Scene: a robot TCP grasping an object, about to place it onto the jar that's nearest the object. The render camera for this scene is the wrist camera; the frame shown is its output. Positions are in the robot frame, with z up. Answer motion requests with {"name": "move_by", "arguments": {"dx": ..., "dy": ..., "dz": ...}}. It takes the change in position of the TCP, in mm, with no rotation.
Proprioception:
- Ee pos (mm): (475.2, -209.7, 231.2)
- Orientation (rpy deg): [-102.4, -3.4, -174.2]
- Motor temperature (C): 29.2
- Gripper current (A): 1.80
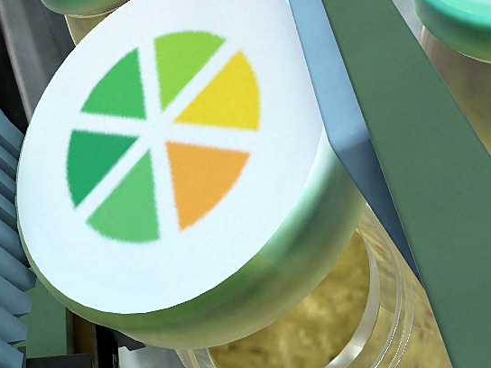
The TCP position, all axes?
(475.2, -209.7, 231.2)
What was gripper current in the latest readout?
1.80 A
